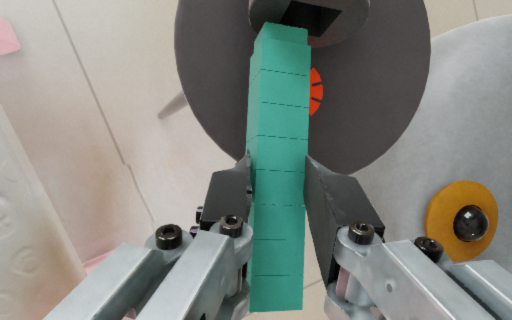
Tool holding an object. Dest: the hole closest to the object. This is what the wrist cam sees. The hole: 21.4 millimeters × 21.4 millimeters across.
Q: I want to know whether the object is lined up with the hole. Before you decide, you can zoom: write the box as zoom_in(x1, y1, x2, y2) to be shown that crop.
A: zoom_in(140, 0, 450, 310)
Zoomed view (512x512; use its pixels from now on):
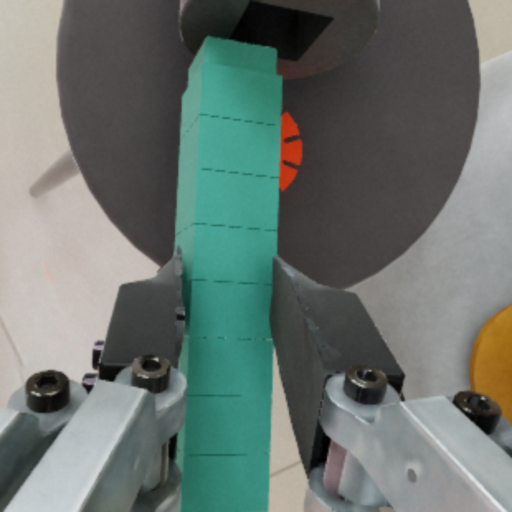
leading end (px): (230, 59)
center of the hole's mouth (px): (275, 33)
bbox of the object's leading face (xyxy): [187, 34, 278, 79]
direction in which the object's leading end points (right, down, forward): [0.05, -0.99, 0.10]
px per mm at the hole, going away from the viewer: 2.3
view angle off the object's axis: 62.5°
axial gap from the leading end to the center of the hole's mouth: 5 mm
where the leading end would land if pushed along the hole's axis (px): (231, 41)
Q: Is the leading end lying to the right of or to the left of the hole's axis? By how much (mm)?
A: left, 11 mm
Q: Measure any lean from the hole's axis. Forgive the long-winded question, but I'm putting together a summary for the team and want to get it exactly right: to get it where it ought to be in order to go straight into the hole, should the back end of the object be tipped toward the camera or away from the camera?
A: Toward
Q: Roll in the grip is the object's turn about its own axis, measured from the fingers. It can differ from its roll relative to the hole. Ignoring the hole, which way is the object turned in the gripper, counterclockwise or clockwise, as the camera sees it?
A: It's turned clockwise in the gripper.
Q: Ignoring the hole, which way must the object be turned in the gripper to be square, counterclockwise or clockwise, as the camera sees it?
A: It must be turned counterclockwise in the gripper.
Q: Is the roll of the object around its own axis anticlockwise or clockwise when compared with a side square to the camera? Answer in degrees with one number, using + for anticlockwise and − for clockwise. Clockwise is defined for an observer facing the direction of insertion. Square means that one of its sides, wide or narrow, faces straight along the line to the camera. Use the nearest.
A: -17.6
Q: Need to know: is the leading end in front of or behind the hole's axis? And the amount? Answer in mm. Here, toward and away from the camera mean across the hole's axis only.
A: behind, 4 mm
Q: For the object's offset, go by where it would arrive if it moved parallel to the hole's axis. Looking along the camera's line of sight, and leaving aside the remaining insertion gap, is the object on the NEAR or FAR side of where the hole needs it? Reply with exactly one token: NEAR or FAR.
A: FAR
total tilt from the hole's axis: 1.7°
